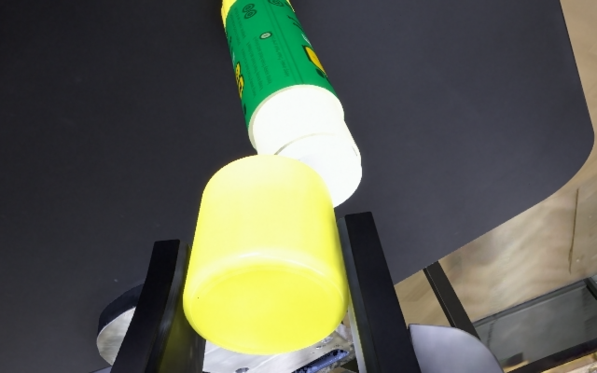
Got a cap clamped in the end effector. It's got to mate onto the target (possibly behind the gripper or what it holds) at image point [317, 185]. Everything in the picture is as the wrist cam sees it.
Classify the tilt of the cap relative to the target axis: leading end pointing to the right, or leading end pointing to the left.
right
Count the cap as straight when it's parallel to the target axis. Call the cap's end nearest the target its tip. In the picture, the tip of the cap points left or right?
right
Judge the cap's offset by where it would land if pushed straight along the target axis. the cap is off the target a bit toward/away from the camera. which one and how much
toward, 6 mm
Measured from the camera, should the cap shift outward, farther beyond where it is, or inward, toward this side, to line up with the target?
Outward
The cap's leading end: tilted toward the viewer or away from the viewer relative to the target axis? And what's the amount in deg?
10 degrees away
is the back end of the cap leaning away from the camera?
no
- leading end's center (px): [267, 208]
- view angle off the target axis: 48 degrees
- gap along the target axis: 8 mm
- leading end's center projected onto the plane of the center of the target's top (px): [262, 184]
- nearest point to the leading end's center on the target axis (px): [325, 207]
